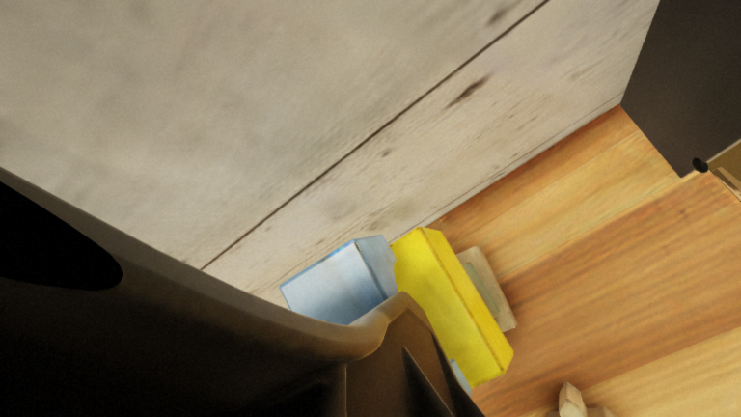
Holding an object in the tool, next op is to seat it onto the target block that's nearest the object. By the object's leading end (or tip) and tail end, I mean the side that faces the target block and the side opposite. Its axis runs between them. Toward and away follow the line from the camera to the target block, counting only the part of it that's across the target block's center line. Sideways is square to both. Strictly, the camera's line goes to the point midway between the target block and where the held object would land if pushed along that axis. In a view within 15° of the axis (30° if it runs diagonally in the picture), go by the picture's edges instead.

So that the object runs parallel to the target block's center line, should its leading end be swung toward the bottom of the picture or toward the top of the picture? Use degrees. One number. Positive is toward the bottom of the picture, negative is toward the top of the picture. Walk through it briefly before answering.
Leading end at (390, 326)
10 mm back along its center line: (382, 335)
If it were straight, that would be at (378, 331)
The difference has a component of 5.3 px toward the bottom of the picture
At about 3.17 px/mm, that's 5.3 / 3.17 = 1.7 mm
Its tail end leans asin(1.7 / 10) = 10° that way, so its leading end points toward the top of the picture
Final answer: 10
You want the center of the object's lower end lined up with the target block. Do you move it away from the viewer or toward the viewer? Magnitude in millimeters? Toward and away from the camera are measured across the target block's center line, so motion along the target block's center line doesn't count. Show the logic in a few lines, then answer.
Leading end at (390, 326), target block at (426, 311)
Gap along the axis ≈ 12.7 mm
Pushed straight on, it lands at (404, 321)
Its miss has a component of 24.7 px away from the viewer
Scale that way ≈ 2.43 px/mm
Offset = 24.7 / 2.43 = 10.2 mm
Final answer: toward, 10.2 mm
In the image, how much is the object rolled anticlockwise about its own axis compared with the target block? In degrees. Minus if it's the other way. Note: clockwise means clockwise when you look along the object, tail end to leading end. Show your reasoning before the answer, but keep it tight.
Across its leading end, its midline runs from (349, 252) to (434, 406)
Matched to the target block, that would run from (347, 253) to (437, 405)
So it's rolled about 2° clockwise
Final answer: -2
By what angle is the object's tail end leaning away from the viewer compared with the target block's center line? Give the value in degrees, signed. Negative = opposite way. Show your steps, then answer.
Leading end at (390, 326)
10 mm back along its center line: (382, 335)
If it were straight, that would be at (378, 331)
The difference has a component of 2.1 px toward the viewer
At about 2.68 px/mm, that's 2.1 / 2.68 = 0.8 mm
Its tail end leans asin(0.8 / 10) = 5° that way, so its leading end points away from the viewer
Final answer: -5
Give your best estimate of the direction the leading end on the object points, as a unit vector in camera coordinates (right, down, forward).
[0.32, 0.01, 0.95]
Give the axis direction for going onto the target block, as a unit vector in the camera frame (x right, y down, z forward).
[0.45, 0.12, 0.88]
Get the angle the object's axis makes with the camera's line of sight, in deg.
23 degrees
